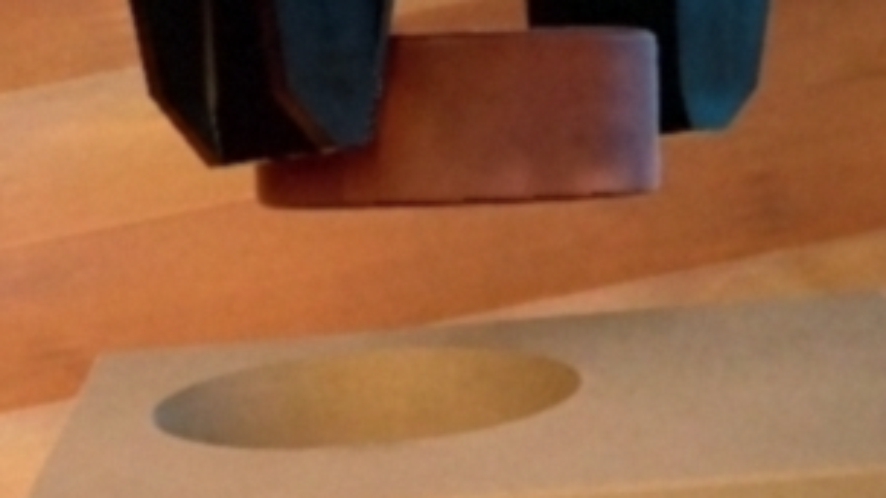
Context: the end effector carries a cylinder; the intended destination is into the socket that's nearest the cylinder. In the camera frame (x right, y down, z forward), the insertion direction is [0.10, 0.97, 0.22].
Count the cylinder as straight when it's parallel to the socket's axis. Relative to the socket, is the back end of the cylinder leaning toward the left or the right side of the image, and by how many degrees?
Toward the right side, 3 degrees

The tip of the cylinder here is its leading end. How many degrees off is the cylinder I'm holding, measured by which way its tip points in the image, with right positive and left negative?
-3°

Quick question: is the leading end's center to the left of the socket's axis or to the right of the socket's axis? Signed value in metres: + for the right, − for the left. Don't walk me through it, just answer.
+0.011

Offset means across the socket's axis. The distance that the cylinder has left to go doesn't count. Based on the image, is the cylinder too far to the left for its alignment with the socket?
No

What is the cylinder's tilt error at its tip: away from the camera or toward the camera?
The tip is off by 8° toward the camera.

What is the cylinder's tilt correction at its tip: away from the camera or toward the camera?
The tip needs 8° away from the camera.

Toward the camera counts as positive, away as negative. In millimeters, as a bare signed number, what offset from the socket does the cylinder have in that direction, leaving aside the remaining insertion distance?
-11

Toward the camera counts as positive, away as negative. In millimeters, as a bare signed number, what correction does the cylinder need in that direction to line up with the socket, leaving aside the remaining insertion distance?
11

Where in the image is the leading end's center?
[456, 201]

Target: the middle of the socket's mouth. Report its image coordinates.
[365, 395]

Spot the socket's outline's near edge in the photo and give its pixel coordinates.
[365, 446]

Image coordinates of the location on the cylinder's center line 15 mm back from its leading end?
[452, 53]

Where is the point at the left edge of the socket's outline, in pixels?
[151, 413]

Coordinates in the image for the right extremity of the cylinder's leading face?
[659, 194]

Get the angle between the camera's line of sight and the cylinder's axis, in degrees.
89°

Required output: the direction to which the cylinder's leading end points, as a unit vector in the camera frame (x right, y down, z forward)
[0.04, 1.00, 0.08]

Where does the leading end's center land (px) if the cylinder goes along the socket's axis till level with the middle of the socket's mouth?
[470, 362]

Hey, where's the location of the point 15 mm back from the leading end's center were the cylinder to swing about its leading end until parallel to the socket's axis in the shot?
[445, 54]
